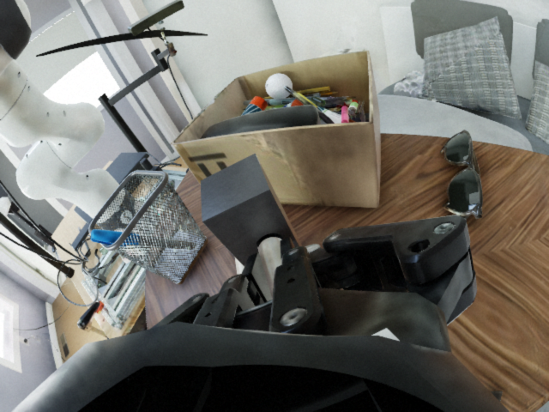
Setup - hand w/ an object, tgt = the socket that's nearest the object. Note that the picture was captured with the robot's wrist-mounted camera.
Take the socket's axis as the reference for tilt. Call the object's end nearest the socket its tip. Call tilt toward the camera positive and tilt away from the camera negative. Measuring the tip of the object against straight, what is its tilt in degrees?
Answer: -5°
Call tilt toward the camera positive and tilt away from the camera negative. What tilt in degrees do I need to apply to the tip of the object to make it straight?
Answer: +5°
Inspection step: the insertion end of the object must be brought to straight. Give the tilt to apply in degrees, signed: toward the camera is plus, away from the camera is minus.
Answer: 5°
